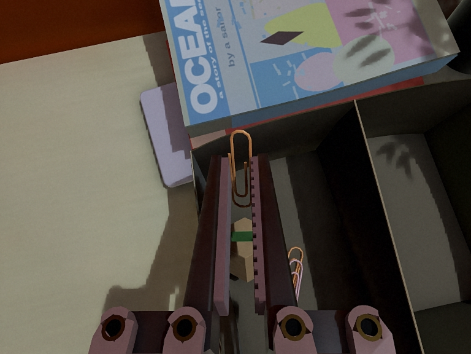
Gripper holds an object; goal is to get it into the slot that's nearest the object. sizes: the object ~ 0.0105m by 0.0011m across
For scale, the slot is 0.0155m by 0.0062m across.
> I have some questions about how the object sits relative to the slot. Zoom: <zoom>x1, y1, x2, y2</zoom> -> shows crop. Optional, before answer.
<zoom>170, 130, 300, 260</zoom>
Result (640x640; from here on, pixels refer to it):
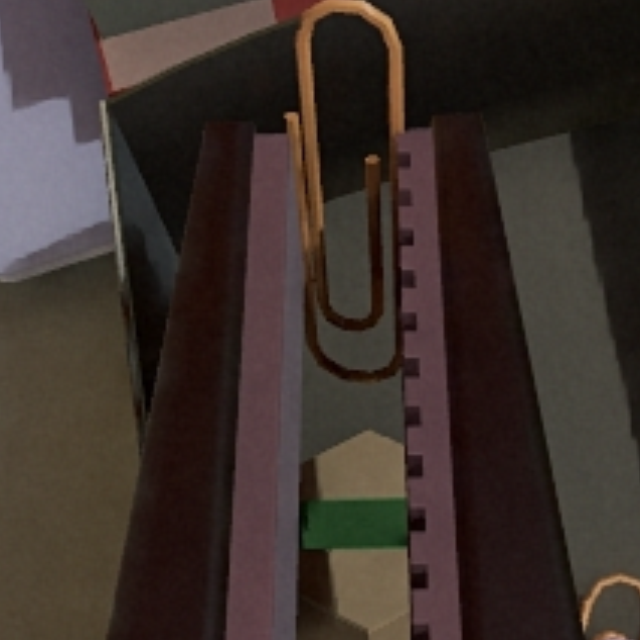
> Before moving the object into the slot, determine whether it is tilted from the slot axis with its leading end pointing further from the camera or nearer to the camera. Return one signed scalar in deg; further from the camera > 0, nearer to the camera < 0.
-1.1
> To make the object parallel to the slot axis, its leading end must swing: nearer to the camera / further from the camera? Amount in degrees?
1.1° further
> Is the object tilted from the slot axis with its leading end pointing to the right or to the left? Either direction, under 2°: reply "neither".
neither
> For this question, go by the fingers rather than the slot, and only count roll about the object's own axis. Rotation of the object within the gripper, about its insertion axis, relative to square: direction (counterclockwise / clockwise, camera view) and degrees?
clockwise, 11.6°
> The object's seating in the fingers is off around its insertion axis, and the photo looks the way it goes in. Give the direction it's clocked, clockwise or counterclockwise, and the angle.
clockwise, 11.6°
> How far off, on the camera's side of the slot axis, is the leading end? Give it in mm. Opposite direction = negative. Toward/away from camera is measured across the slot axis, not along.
-3.2
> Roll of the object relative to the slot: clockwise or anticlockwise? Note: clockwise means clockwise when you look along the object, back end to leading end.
Clockwise
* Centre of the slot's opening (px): (368, 523)
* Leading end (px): (358, 379)
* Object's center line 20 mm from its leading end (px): (350, 242)
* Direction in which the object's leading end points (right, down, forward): [0.05, 0.72, 0.70]
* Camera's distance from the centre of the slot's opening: 15.6 cm
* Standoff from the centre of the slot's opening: 22.0 mm
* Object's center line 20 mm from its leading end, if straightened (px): (345, 245)
